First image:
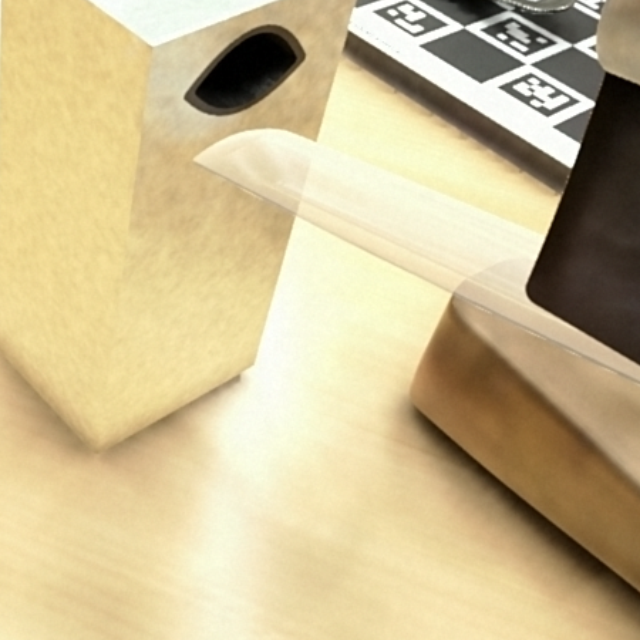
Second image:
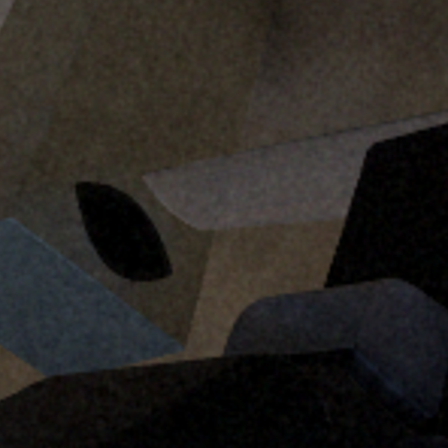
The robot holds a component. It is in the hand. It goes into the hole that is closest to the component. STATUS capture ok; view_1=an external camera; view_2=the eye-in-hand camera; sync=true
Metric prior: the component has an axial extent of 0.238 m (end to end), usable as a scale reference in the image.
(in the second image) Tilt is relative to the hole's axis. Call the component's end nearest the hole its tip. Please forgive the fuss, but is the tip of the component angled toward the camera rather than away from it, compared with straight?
No
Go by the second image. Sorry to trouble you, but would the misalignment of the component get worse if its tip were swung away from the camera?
Yes
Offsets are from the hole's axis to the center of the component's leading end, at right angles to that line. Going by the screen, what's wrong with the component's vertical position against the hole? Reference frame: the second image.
It's high
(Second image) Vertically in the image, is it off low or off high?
High
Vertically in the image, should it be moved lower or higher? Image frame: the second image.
Lower
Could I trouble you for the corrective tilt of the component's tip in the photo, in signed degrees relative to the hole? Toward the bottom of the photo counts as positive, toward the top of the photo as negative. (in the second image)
+7°
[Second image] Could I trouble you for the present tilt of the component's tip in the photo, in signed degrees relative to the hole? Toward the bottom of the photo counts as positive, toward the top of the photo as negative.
-7°
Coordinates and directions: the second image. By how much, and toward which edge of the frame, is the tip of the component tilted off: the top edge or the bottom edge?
7° toward the top edge
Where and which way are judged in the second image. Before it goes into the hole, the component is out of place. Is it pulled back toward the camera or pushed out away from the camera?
Pushed out
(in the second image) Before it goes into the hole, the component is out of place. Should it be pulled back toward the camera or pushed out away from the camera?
Pulled back
